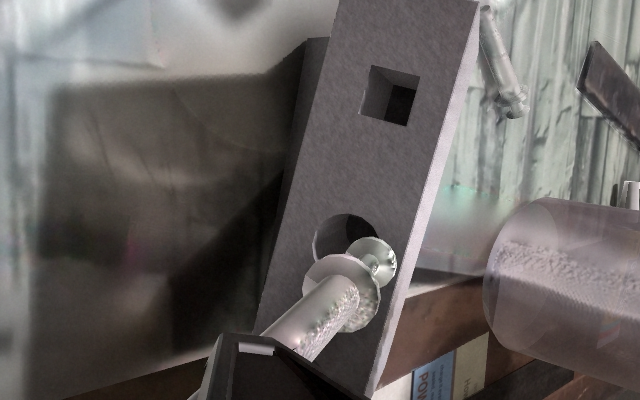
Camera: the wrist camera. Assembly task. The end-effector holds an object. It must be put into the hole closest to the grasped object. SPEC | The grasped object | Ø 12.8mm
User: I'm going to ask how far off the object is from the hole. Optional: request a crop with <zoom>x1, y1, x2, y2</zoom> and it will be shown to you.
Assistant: <zoom>300, 170, 530, 400</zoom>
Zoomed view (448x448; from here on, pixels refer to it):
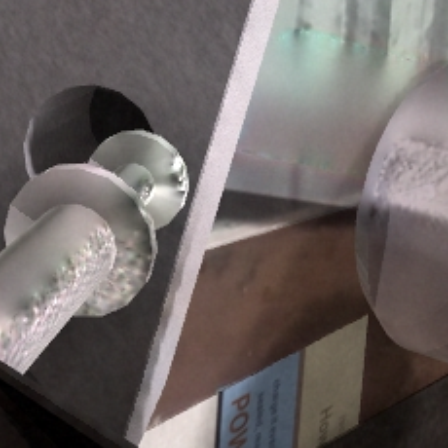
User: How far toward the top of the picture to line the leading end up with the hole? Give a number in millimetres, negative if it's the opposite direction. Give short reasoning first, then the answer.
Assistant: Leading end at [138, 179], hole at [89, 152]
Gap along the axis ≈ 5.1 mm
Pushed straight in, it lands at [147, 170]
Its miss has a component of 15.8 px toward the bottom of the picture
Scale that way ≈ 9.7 px/mm
Offset = 15.8 / 9.7 = 1.6 mm
So: 1.6
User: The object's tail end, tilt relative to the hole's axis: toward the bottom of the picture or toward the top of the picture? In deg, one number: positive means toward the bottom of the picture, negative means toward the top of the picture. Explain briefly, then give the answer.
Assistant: Leading end at [138, 179]
30 mm back along its center line: [26, 294]
If it were straight, that would be at [69, 248]
The difference has a component of 49.5 px toward the bottom of the picture
At about 13.46 px/mm, that's 49.5 / 13.46 = 3.7 mm
Its tail end leans asin(3.7 / 30) = 7° that way, so its leading end points toward the top of the picture
So: 7
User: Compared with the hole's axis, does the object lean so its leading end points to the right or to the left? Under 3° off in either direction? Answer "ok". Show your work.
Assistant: Leading end at [138, 179]
30 mm back along its center line: [26, 294]
If it were straight, that would be at [69, 248]
The difference has a component of 44.1 px to the left
At about 13.29 px/mm, that's 44.1 / 13.29 = 3.3 mm
Its tail end leans asin(3.3 / 30) = 6° that way, so its leading end points to the right
So: right
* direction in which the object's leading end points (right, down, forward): [0.35, -0.19, 0.92]
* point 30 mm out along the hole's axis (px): [9, 209]
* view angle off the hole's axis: 15°
